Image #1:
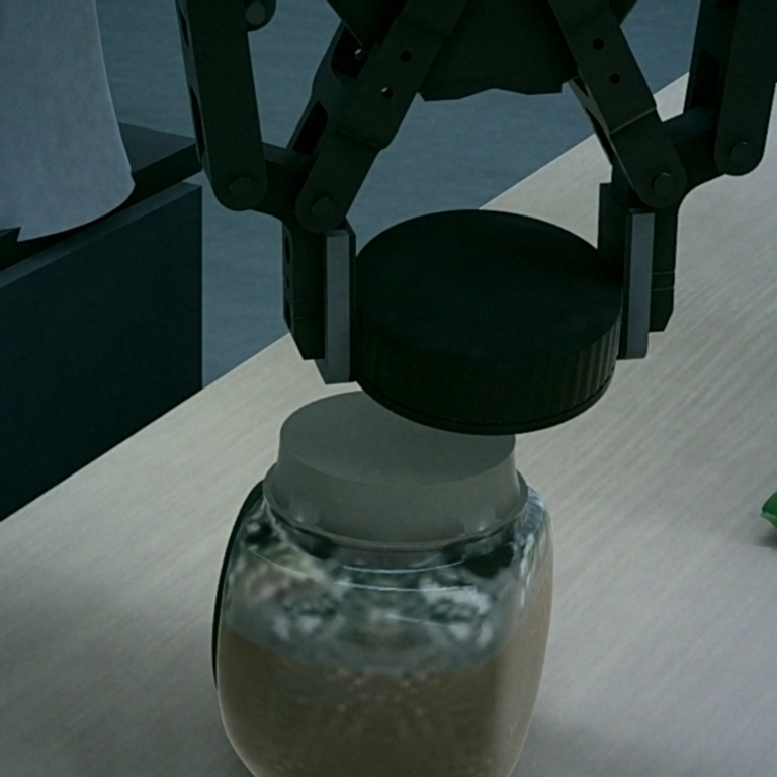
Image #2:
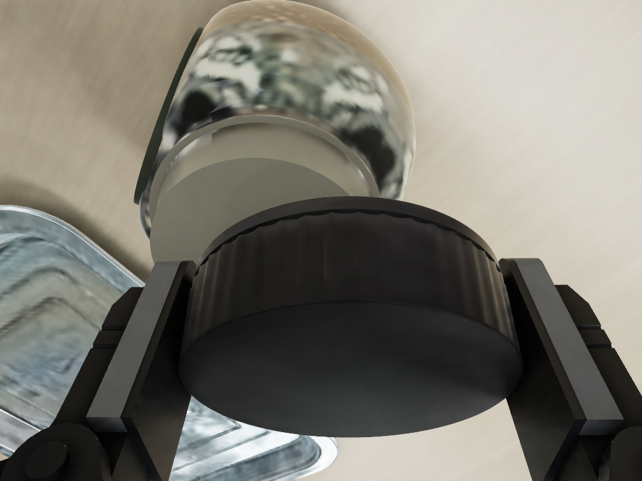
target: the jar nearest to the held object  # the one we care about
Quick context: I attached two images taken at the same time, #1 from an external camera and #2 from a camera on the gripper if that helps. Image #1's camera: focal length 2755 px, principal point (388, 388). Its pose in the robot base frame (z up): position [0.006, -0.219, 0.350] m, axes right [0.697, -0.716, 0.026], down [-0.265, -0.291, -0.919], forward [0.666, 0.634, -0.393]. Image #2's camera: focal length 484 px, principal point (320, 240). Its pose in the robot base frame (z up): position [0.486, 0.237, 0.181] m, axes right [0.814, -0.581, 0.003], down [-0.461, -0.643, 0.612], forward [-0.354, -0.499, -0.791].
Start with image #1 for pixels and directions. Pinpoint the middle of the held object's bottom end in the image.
(479, 352)
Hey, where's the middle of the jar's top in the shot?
(397, 435)
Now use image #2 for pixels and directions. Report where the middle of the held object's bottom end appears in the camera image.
(345, 298)
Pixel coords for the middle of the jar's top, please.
(263, 257)
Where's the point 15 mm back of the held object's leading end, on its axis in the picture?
(346, 364)
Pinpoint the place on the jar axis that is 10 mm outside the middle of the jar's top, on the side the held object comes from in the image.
(259, 284)
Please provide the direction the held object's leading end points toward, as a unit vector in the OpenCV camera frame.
[0.01, -0.78, 0.62]
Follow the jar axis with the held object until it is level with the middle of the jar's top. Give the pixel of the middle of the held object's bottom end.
(342, 245)
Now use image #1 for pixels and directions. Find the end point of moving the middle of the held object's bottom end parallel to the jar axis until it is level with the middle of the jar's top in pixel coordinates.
(476, 424)
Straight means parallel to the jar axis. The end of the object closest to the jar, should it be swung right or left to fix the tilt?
It should be swung right.
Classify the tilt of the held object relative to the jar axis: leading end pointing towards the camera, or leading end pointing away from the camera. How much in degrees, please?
away, 14°
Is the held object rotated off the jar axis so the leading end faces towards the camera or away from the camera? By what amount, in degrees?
away, 14°
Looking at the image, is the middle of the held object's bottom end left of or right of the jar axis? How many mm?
right, 18.2 mm
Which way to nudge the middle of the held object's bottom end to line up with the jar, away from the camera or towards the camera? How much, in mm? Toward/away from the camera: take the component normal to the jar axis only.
towards, 7.7 mm
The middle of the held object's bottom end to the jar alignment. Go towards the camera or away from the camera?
towards
